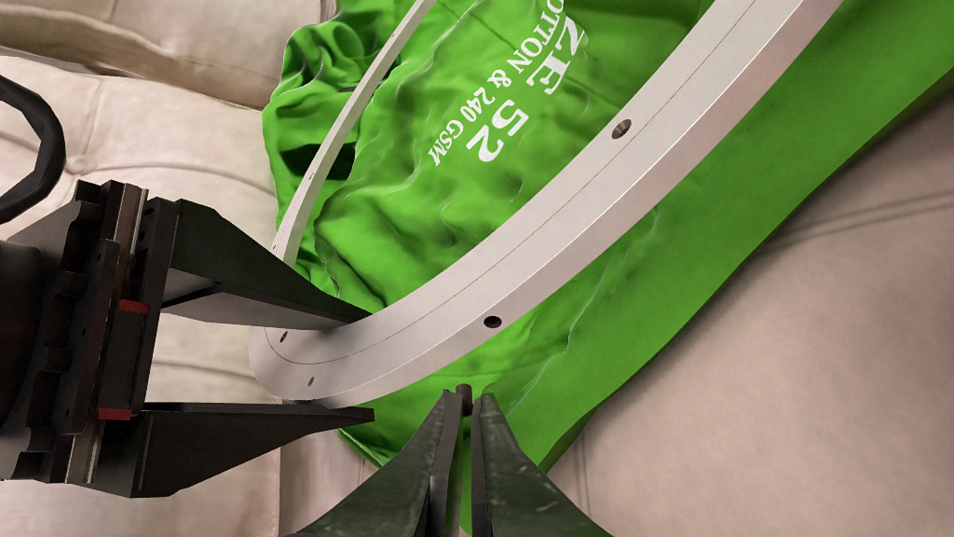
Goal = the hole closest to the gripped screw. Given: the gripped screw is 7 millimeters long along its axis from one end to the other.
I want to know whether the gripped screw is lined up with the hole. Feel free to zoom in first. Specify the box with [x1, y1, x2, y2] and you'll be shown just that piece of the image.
[390, 280, 560, 450]
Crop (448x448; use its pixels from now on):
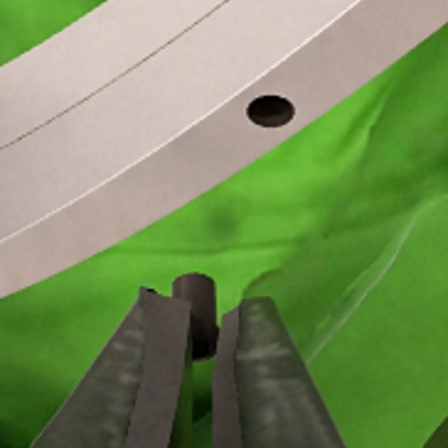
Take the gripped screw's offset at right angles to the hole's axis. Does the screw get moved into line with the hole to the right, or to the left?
right
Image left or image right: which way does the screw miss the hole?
Image left
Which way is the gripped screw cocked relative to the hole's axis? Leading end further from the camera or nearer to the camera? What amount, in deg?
further, 1 deg
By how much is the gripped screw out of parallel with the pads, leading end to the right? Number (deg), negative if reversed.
-3
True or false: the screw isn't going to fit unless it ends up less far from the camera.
True
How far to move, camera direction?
14.6 mm toward the camera.
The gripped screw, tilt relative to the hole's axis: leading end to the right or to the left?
left
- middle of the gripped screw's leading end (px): (193, 286)
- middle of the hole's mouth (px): (270, 111)
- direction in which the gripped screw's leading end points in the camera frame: [-0.04, -0.66, 0.75]
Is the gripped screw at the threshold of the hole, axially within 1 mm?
no
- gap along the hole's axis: 9.1 mm
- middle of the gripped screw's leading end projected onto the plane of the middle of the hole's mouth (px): (197, 210)
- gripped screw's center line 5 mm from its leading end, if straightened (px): (191, 330)
